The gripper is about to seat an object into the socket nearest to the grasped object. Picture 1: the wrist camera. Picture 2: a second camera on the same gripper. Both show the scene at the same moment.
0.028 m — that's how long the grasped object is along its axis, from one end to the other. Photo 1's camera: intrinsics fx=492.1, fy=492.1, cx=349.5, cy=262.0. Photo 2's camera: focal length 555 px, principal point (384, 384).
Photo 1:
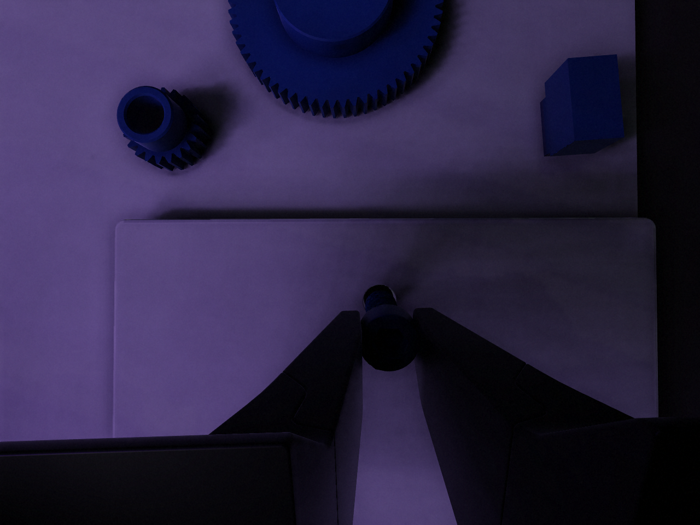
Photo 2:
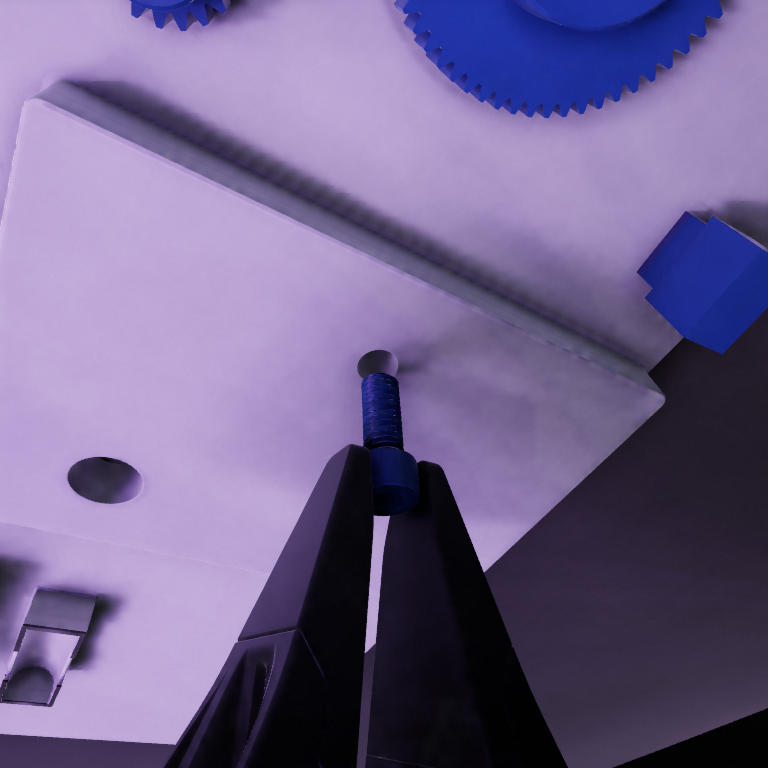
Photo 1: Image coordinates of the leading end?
(380, 304)

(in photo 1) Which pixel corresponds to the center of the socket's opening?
(379, 301)

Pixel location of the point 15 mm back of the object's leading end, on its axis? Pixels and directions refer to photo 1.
(384, 322)

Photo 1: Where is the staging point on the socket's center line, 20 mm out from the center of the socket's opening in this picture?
(381, 305)

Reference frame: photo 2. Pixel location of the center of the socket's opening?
(377, 366)

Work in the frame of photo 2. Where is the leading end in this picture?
(379, 383)

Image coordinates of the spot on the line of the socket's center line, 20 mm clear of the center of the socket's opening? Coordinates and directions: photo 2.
(390, 427)

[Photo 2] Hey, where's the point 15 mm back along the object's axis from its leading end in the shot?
(383, 441)

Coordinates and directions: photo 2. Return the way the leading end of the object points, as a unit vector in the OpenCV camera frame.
[-0.06, -0.77, 0.63]

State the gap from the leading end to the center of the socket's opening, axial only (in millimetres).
5

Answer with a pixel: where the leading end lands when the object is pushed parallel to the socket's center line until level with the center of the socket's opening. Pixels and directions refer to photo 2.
(376, 368)

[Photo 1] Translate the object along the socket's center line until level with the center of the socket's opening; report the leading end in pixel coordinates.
(379, 303)

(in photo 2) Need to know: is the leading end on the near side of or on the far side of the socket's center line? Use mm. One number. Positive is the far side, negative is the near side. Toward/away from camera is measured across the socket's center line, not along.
0

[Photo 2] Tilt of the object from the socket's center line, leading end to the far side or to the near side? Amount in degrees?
11 degrees to the near side

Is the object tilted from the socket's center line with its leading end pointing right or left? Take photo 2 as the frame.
right

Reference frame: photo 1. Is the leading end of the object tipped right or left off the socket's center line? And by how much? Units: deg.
3 degrees left

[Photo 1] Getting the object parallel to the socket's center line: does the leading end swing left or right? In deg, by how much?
3 degrees right
